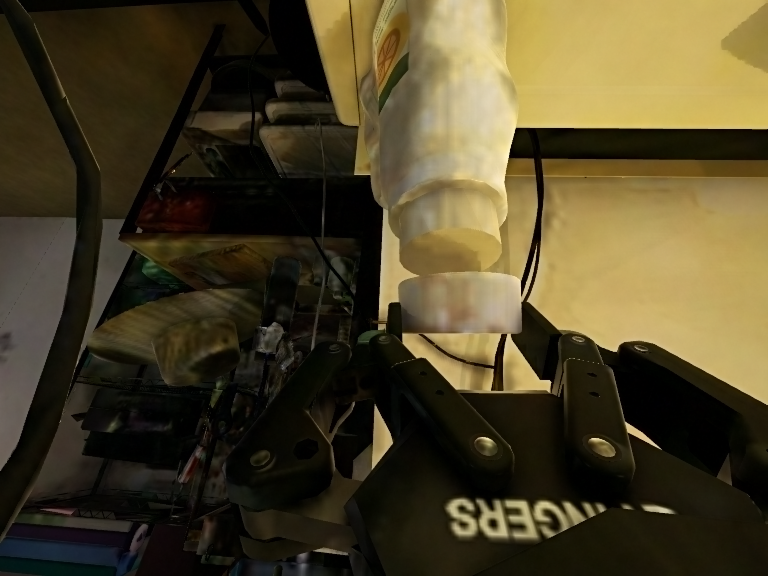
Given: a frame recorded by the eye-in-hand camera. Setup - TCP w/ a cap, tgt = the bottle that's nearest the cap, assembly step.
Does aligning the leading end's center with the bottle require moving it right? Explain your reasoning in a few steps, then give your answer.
Leading end at [456, 282], bottle at [449, 257]
Gap along the axis ≈ 16.0 mm
Pushed straight on, it lands at [454, 256]
Its miss has a component of 5.2 px right
Scale that way ≈ 1.86 px/mm
Offset = 5.2 / 1.86 = 2.8 mm
Answer: No
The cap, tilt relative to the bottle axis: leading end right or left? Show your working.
Leading end at [456, 282]
20 mm back along its center line: [457, 320]
If it were straight, that would be at [459, 318]
The difference has a component of 1.9 px left
At about 2.01 px/mm, that's 1.9 / 2.01 = 0.9 mm
Its back end leans asin(0.9 / 20) = 3° that way, so its leading end points right
Answer: Right
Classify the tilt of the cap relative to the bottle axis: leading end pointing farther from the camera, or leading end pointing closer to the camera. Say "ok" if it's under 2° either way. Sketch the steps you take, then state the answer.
Leading end at [456, 282]
20 mm back along its center line: [457, 320]
If it were straight, that would be at [459, 318]
The difference has a component of 3.2 px farther from the camera
At about 0.61 px/mm, that's 3.2 / 0.61 = 5.2 mm
Its back end leans asin(5.2 / 20) = 15° that way, so its leading end points closer to the camera
Answer: Closer
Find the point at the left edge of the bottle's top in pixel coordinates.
[399, 262]
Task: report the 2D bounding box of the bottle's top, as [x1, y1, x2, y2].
[399, 228, 501, 278]
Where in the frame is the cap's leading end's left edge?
[399, 284]
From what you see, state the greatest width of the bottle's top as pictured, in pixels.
103 px
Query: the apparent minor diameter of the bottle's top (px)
50 px
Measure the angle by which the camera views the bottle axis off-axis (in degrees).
61°
